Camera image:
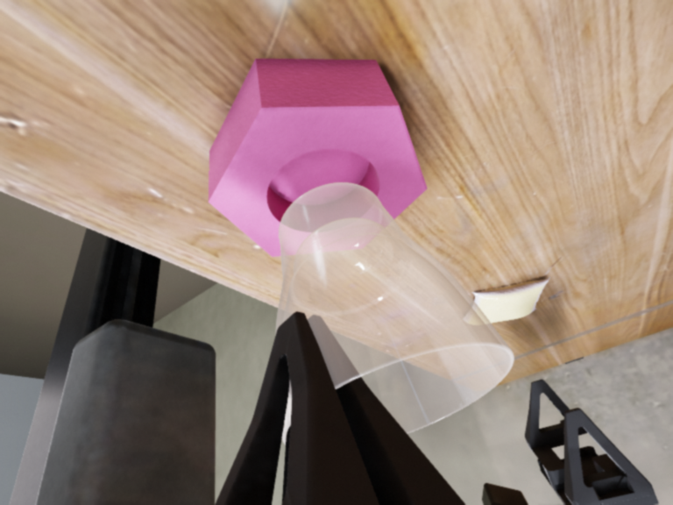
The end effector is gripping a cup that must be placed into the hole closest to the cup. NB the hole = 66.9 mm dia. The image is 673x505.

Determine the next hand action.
Tilt the cup's rear end 6° left and 4° farther from the camera, pivoting on its leading end. Move the cup 5.7 mm closer to the camera. Then slide it straight in.
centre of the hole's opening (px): x=324, y=195
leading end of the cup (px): x=330, y=223
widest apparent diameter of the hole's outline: 114 px
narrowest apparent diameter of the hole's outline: 81 px
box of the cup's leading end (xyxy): [279, 180, 379, 258]
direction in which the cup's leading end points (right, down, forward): [-0.27, -0.72, 0.64]
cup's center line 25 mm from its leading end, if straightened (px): x=338, y=258
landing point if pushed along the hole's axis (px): x=325, y=202
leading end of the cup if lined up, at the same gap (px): x=329, y=216
